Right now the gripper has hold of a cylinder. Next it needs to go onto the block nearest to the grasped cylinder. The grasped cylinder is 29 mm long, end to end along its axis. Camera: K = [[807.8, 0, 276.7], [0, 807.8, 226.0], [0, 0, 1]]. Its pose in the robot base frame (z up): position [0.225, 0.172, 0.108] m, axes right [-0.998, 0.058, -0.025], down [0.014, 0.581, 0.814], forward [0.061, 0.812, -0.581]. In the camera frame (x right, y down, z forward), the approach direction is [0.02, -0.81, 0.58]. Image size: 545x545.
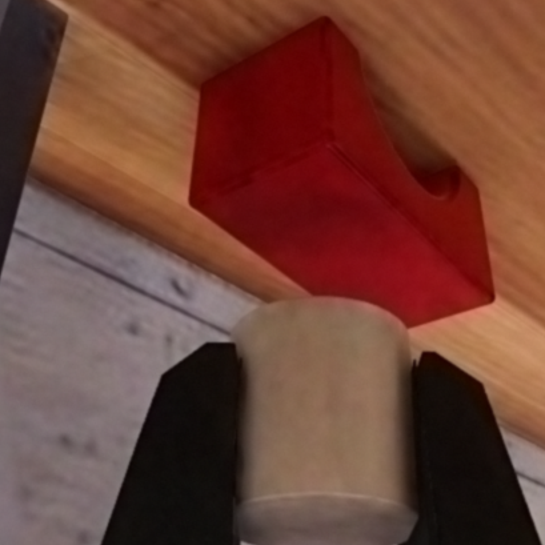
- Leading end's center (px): (319, 340)
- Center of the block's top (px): (353, 259)
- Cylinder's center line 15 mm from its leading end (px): (319, 430)
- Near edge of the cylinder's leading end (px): (316, 294)
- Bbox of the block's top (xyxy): [183, 138, 499, 343]
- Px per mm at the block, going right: 5.5
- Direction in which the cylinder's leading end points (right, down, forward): [0.02, -0.81, 0.58]
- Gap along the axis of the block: 21 mm
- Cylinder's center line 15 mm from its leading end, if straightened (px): (319, 430)
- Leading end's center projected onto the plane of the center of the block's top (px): (318, 231)
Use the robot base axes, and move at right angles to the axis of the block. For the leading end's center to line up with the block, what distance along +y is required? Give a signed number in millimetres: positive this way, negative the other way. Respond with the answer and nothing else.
9
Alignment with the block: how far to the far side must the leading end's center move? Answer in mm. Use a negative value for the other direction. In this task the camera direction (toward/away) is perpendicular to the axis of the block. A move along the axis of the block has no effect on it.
9
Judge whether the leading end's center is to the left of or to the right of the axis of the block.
Left
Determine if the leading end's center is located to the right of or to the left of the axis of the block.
Left
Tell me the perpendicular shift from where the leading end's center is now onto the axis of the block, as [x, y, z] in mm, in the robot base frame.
[-6.3, 9.1, 0.0]
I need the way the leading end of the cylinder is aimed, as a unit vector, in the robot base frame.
[0.00, 0.00, -1.00]
